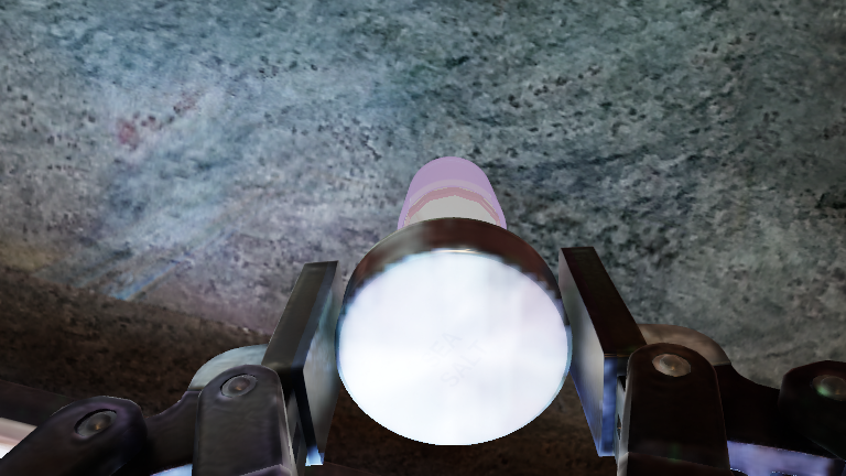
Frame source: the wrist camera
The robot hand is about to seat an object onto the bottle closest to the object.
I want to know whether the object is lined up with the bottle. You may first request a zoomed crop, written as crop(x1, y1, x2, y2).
crop(230, 46, 660, 476)
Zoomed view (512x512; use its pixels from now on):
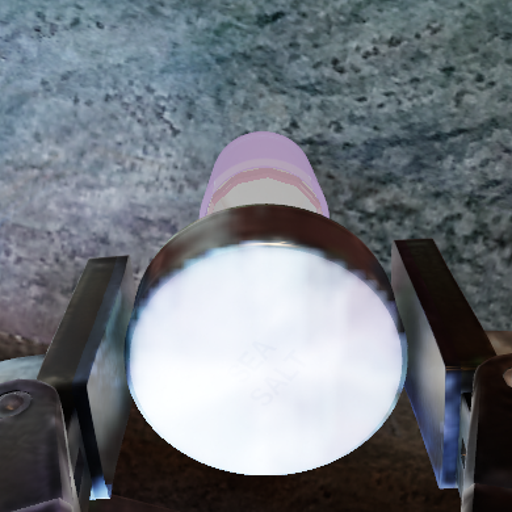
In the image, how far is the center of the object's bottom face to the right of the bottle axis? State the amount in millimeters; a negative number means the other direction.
-1
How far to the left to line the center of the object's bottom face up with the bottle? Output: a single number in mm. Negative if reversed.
-1
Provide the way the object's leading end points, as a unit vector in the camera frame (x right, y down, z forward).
[0.03, -0.42, 0.91]
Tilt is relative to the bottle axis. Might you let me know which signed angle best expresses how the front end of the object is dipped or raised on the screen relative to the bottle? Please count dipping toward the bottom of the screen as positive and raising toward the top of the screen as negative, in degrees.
-10°
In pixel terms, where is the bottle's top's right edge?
(327, 235)
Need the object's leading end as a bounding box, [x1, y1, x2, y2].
[135, 203, 394, 424]
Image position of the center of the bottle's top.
(264, 235)
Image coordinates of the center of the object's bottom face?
(264, 321)
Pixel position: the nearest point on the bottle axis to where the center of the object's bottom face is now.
(271, 382)
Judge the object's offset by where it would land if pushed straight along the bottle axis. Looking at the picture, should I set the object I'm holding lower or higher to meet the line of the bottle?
lower
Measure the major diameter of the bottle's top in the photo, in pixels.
124 px
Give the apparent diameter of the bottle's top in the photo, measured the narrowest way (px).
118 px
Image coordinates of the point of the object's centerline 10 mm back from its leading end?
(264, 354)
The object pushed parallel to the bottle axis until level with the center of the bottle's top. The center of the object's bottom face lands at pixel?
(260, 199)
